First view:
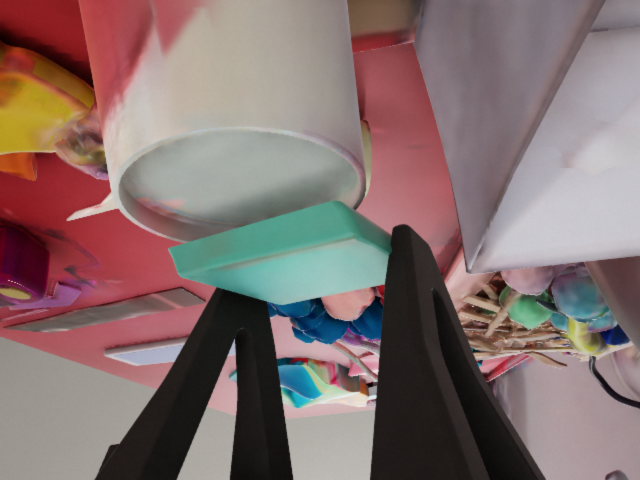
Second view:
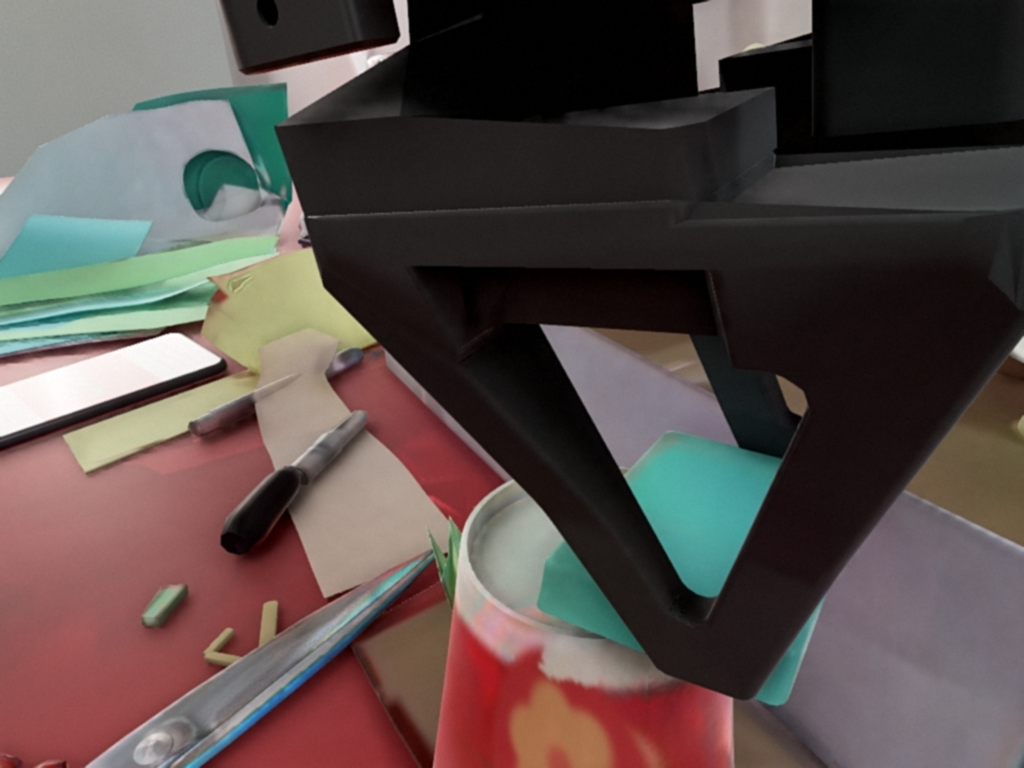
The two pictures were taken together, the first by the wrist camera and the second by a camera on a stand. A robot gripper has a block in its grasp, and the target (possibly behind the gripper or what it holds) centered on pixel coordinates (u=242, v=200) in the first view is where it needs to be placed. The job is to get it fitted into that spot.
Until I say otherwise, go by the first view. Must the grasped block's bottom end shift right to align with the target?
no
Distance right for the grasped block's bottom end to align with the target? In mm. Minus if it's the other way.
-11
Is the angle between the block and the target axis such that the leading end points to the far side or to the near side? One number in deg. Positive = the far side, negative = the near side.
-1
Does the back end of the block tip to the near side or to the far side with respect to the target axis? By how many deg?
1 degree to the far side
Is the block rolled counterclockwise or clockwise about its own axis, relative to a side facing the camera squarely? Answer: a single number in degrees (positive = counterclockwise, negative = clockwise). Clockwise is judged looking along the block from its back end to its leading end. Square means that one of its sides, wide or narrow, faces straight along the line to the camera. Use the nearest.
+34
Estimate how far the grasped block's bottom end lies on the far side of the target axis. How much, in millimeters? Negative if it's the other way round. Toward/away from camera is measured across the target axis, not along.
+19
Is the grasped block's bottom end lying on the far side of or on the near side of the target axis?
far side
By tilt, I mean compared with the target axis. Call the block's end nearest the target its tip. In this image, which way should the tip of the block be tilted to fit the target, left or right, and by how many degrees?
Left, 2 degrees
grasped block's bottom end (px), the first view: [294, 246]
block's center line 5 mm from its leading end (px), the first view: [295, 265]
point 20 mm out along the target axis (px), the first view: [246, 289]
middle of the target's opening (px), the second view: [593, 537]
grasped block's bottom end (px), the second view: [700, 564]
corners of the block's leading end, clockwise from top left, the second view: [648, 468], [853, 522], [784, 714], [533, 611]
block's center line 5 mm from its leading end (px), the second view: [701, 542]
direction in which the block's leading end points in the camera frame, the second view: [0.09, 0.89, 0.46]
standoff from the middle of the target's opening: 4 mm
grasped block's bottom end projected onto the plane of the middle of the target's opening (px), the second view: [699, 581]
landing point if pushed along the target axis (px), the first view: [293, 233]
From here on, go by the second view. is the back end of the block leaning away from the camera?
no
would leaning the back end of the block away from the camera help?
yes
